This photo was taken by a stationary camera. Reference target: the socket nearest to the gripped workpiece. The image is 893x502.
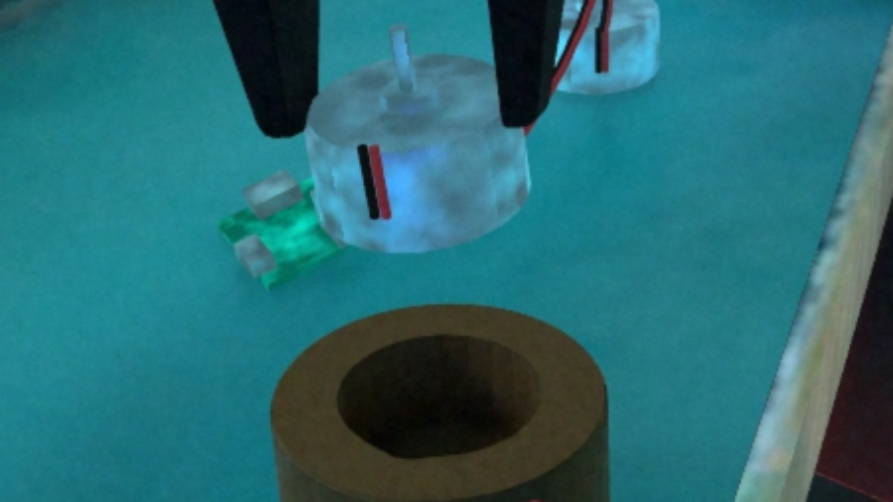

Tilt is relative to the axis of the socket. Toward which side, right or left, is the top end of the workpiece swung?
left
